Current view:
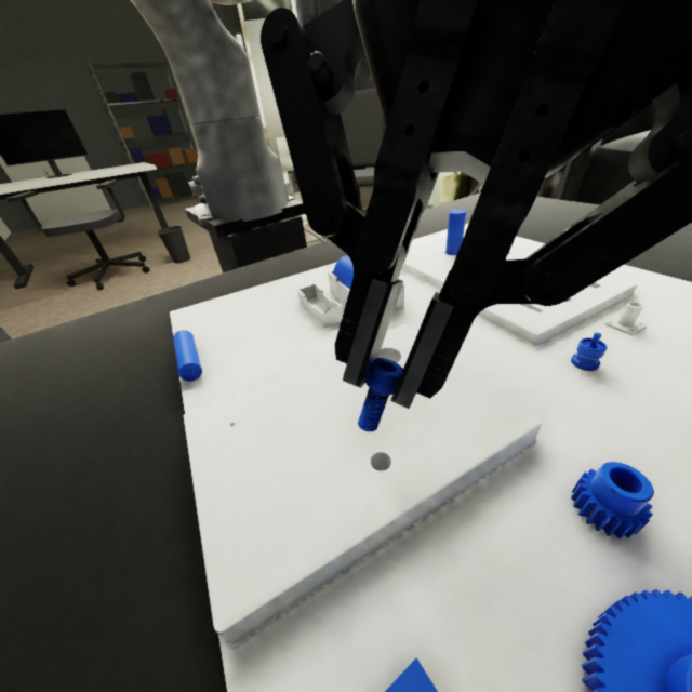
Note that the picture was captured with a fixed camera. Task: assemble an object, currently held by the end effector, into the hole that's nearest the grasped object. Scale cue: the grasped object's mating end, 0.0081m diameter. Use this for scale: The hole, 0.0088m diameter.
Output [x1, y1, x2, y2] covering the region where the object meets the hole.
[260, 320, 440, 500]
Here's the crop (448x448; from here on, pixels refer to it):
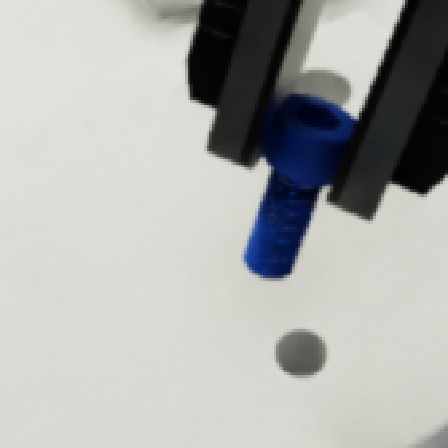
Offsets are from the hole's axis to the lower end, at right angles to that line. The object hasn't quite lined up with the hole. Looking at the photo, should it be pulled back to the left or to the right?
It should be pulled back to the right.
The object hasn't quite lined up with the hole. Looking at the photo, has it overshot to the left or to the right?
It has overshot to the left.
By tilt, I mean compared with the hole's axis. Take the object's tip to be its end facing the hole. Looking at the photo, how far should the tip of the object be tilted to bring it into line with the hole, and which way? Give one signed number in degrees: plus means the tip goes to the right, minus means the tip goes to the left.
18.4°
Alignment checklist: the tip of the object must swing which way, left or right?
right
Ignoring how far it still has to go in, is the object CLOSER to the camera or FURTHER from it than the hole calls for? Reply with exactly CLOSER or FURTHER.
FURTHER
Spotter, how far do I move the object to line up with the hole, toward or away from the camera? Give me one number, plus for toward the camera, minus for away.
+1.6 mm
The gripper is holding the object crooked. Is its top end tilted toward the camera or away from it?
away
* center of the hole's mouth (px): [301, 352]
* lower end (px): [267, 263]
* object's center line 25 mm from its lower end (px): [311, 133]
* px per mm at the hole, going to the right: 5.7
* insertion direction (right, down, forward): [0.10, 0.80, 0.59]
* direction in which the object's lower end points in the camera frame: [-0.23, 0.87, 0.44]
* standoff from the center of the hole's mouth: 22.2 mm
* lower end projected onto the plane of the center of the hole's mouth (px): [274, 345]
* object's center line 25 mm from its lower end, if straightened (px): [257, 148]
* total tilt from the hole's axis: 20.9°
